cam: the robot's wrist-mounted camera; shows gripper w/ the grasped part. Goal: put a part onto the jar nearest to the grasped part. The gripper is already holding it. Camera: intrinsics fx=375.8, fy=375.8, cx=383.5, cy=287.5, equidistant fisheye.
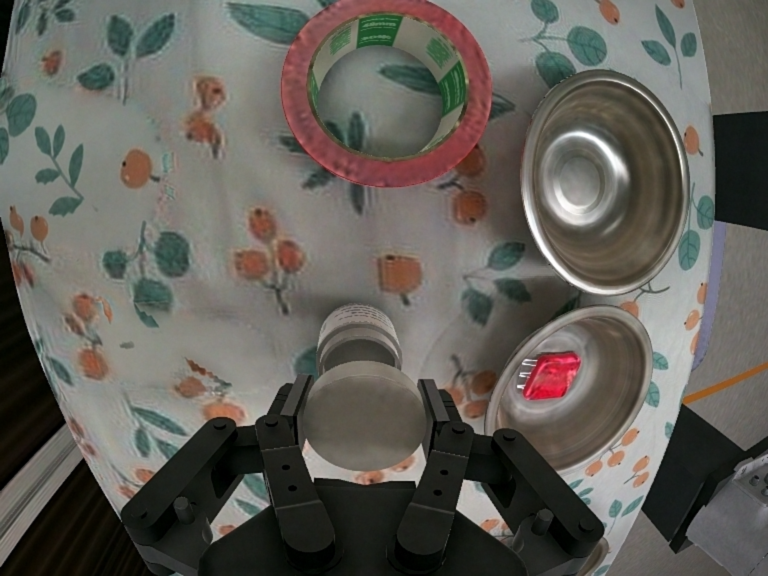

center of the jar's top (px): [360, 373]
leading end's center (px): [364, 411]
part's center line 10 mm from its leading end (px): [364, 425]
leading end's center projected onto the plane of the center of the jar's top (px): [361, 374]

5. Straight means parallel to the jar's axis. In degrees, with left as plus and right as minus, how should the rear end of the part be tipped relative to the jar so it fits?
-3.1°

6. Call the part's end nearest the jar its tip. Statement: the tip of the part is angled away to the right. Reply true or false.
true

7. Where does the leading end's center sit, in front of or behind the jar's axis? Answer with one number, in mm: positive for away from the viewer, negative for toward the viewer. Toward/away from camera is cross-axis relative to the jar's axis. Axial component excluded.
0.3

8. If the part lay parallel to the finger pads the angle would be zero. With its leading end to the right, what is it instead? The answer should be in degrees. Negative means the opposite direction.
-0.3
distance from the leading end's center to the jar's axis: 0.7 mm
